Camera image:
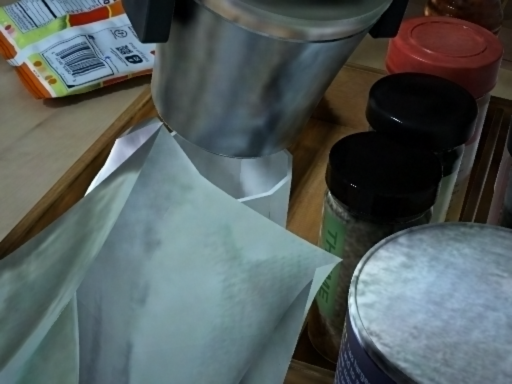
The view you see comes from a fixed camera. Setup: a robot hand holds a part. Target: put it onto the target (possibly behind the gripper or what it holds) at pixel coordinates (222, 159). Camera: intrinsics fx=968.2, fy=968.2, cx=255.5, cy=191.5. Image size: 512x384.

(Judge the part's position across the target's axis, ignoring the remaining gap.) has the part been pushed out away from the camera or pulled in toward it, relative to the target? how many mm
pushed out away from the camera, 15 mm

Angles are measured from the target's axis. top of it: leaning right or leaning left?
right

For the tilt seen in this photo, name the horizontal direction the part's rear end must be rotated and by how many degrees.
Left, 11°

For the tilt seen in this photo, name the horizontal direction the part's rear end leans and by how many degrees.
Right, 11°

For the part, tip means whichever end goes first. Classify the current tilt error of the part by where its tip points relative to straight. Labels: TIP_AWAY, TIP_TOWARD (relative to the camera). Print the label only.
TIP_AWAY

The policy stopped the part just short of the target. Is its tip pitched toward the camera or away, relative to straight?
Its tip is pitched away from the camera.
